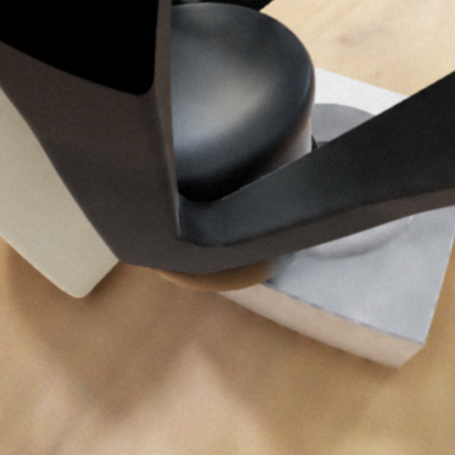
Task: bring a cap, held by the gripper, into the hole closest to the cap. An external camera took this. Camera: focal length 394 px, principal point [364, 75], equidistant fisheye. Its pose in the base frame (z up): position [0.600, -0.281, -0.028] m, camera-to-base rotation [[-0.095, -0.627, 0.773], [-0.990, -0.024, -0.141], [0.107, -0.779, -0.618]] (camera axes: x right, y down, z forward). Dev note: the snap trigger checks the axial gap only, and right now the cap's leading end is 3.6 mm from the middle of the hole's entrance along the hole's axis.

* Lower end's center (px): [220, 194]
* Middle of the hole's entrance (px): [328, 169]
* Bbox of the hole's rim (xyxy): [232, 103, 422, 258]
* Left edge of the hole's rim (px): [230, 177]
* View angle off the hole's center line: 38°
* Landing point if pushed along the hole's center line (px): [223, 204]
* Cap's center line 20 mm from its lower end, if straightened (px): [202, 130]
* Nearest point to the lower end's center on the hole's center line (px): [328, 160]
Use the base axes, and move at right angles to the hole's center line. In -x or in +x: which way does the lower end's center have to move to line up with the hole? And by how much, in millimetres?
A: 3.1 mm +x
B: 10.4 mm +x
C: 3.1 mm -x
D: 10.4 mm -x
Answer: B
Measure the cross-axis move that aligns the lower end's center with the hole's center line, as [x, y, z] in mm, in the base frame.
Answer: [10.4, -23.5, 0.0]
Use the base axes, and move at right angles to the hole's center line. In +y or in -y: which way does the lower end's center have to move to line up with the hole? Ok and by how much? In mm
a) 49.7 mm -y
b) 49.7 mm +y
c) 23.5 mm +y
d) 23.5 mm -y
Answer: d
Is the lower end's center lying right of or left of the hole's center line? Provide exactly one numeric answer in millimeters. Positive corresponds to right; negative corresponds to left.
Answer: -24.7
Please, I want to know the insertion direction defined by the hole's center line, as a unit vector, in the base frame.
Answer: [0.00, 0.00, -1.00]
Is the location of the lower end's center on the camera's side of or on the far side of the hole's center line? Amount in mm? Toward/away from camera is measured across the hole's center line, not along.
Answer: 7.2 mm to the camera's side
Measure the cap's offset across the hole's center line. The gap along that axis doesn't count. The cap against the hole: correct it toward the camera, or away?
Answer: away
